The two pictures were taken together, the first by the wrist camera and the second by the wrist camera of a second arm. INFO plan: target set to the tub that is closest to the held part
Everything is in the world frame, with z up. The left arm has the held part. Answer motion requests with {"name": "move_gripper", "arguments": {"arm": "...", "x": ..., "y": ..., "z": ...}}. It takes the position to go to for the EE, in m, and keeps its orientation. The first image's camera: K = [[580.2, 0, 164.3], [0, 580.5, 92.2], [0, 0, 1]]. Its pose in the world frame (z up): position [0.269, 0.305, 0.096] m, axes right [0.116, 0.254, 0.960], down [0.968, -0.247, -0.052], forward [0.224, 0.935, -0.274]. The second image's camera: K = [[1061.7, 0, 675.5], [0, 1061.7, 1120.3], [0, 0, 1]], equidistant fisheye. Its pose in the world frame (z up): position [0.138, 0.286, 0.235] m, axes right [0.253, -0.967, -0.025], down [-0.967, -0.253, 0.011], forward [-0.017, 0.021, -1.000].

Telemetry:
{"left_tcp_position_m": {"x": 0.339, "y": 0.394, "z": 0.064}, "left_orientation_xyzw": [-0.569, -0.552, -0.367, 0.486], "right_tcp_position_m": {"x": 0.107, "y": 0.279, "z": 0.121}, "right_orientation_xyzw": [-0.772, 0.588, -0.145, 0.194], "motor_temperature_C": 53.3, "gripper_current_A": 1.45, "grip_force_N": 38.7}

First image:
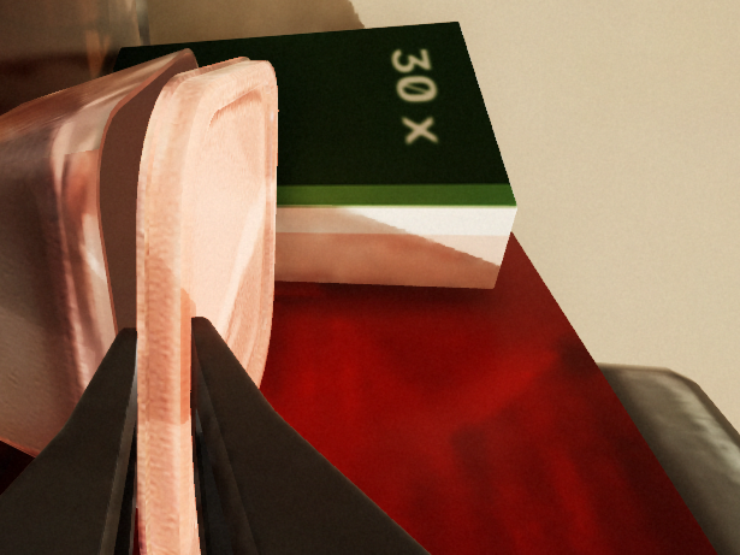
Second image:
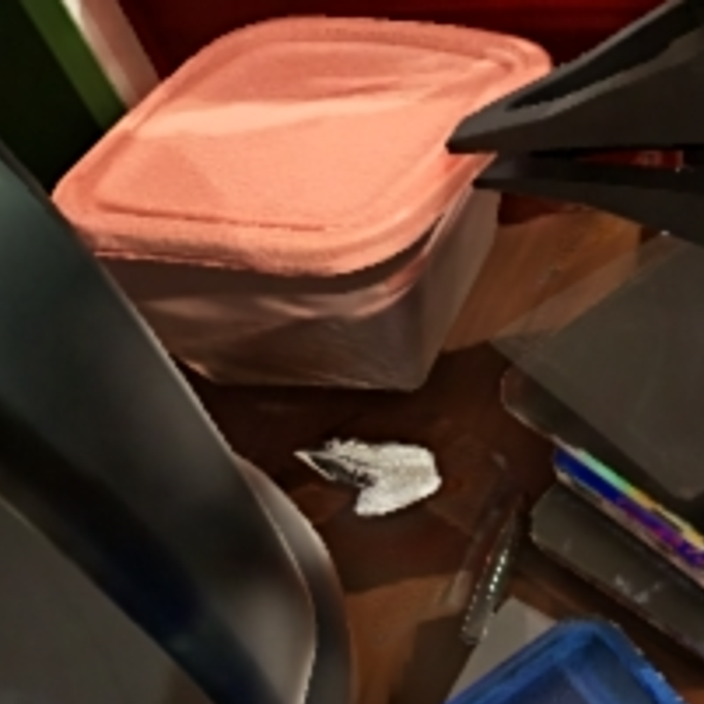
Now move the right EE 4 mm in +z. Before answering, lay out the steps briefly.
Now at {"x": 0.107, "y": 0.279, "z": 0.121}
Move by {"x": 0.000, "y": 0.000, "z": 0.004}
x: 0.107 + 0.000 = 0.107
y: 0.279 + 0.000 = 0.279
z: 0.121 + 0.004 = 0.125
=> {"name": "move_gripper", "arguments": {"arm": "right", "x": 0.107, "y": 0.279, "z": 0.125}}
